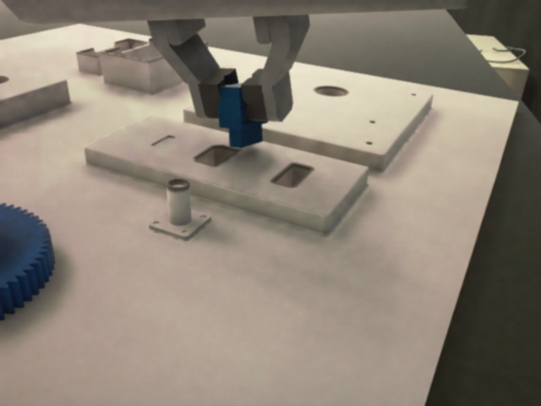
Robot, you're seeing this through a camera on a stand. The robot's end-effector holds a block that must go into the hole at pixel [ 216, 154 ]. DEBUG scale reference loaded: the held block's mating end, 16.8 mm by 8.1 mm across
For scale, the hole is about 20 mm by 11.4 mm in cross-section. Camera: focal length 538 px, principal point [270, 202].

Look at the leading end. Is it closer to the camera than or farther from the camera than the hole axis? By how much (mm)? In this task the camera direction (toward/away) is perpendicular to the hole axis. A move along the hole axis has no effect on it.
4.1 mm farther
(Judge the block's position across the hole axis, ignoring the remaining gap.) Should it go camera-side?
Yes.
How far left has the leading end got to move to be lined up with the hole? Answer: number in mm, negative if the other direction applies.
12.7
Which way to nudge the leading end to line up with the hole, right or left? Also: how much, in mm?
12.7 mm left
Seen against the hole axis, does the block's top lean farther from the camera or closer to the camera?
Farther
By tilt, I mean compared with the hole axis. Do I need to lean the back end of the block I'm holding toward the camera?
Yes.
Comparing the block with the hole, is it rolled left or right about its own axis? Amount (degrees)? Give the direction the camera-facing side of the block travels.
7° left
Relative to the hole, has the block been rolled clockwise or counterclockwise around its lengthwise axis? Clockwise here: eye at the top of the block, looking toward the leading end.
Clockwise
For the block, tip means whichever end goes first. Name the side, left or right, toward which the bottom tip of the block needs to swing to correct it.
left
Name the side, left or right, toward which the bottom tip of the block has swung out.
right
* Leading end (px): [245, 143]
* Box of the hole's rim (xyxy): [196, 145, 237, 165]
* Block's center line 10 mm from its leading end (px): [244, 121]
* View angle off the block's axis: 79°
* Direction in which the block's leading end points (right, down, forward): [0.03, 0.95, 0.30]
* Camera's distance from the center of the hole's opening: 23.9 cm
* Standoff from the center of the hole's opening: 3.6 mm
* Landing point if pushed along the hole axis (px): [244, 151]
